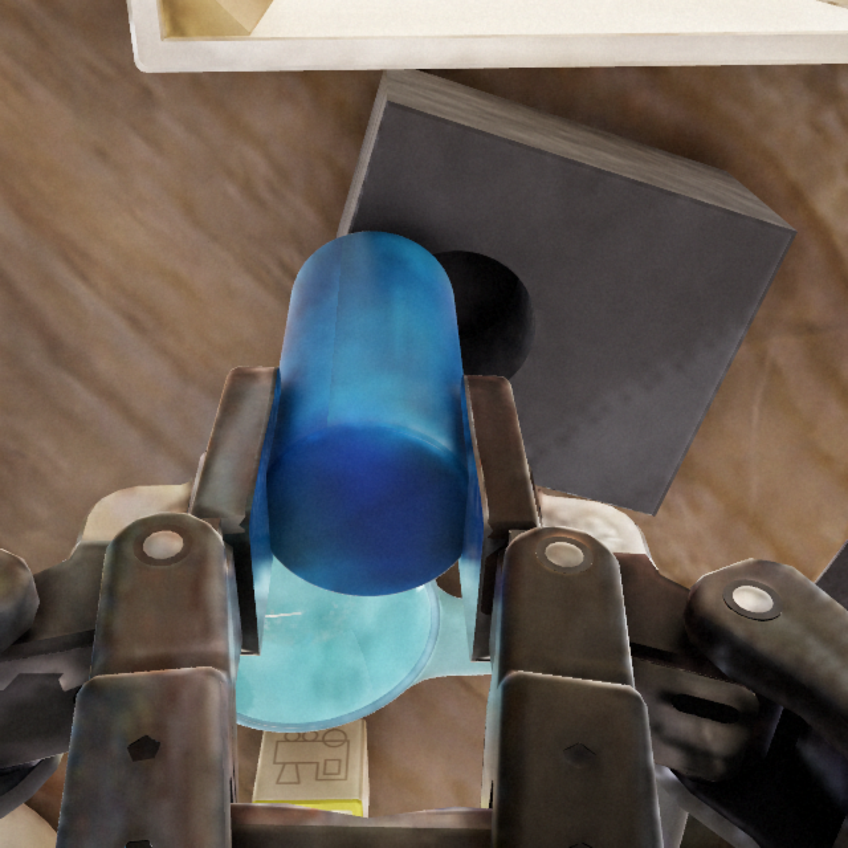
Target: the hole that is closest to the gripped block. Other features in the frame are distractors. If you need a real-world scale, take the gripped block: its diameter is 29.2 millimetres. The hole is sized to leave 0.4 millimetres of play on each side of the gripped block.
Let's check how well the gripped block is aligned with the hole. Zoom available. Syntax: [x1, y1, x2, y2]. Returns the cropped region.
[60, 130, 560, 630]
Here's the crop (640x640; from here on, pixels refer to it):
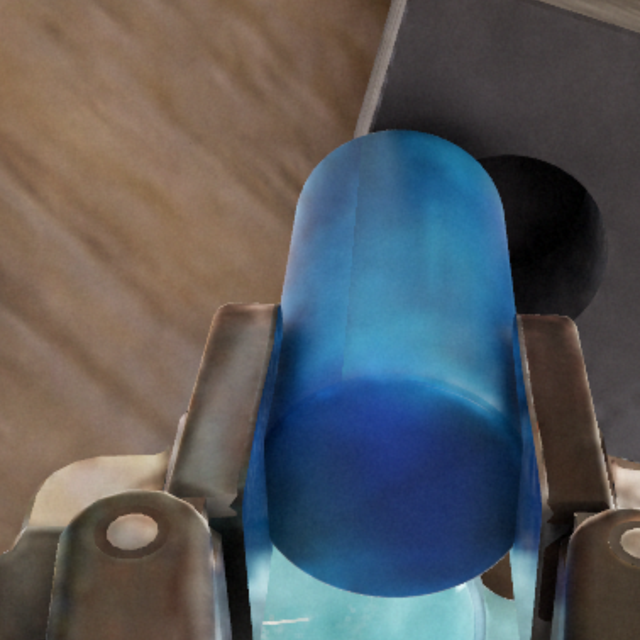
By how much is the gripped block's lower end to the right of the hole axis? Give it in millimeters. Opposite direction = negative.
-14.7
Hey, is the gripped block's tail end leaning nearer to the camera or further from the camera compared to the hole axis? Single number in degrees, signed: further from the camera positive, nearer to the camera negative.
6
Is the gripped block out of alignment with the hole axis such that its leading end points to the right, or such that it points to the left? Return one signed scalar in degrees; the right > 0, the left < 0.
1
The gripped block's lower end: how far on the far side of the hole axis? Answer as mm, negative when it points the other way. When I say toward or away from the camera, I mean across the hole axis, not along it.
-7.0
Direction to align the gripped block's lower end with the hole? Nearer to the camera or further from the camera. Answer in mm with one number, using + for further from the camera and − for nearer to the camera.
7.0
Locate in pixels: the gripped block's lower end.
(400, 225)
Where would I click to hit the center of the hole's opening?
(505, 254)
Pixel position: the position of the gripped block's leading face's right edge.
(504, 218)
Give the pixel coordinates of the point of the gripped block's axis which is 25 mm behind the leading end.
(398, 318)
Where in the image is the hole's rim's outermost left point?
(402, 261)
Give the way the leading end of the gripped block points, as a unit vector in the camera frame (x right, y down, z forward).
[-0.03, -0.56, 0.83]
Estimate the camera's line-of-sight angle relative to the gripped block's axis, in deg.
27
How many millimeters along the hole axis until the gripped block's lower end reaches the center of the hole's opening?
3.5 mm
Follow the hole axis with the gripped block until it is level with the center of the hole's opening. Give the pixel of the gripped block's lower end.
(400, 216)
